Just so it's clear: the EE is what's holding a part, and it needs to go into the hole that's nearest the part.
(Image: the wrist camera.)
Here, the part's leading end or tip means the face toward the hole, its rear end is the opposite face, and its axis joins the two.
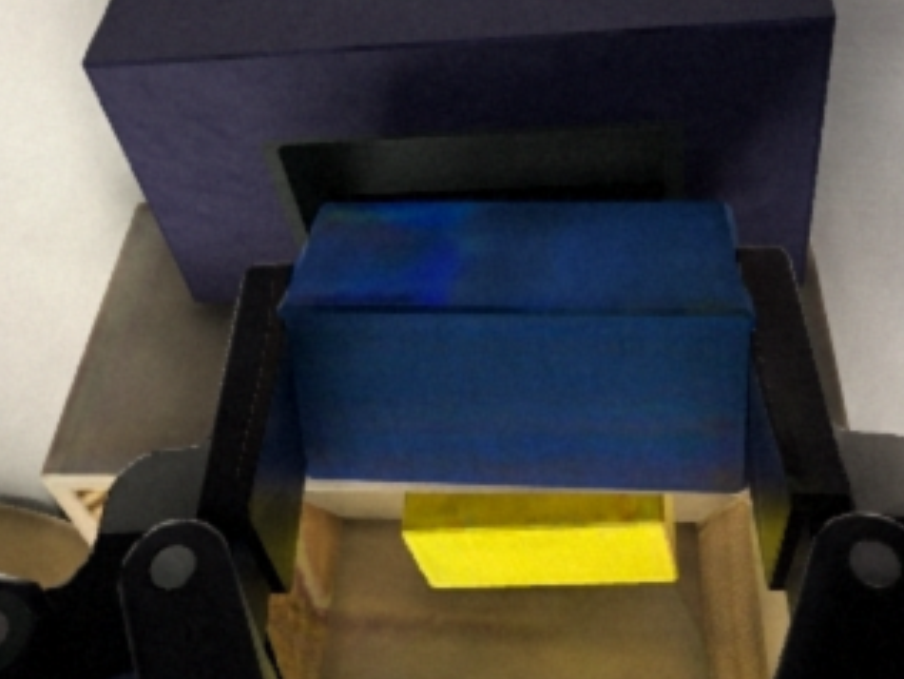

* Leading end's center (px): (525, 283)
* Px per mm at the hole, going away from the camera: 4.2
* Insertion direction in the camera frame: [0.08, -0.70, 0.71]

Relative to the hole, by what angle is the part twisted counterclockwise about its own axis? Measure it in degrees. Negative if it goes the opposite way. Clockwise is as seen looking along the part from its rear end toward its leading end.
-2
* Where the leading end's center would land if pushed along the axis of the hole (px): (527, 204)

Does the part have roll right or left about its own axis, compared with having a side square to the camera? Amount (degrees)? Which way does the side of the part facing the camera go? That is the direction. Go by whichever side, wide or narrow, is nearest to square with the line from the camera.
7 deg left
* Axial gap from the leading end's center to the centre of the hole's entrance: 16.1 mm
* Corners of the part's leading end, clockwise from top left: (320, 199), (732, 198), (725, 365), (341, 359)

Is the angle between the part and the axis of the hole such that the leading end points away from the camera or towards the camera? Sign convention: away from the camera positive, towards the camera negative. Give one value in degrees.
18

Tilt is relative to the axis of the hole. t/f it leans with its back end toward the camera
true
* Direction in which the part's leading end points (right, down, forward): [0.13, -0.43, 0.89]
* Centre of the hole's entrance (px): (478, 201)

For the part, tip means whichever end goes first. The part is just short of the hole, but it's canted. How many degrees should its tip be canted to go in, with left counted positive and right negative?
+3°

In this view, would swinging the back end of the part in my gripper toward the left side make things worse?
Yes
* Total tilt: 18 deg
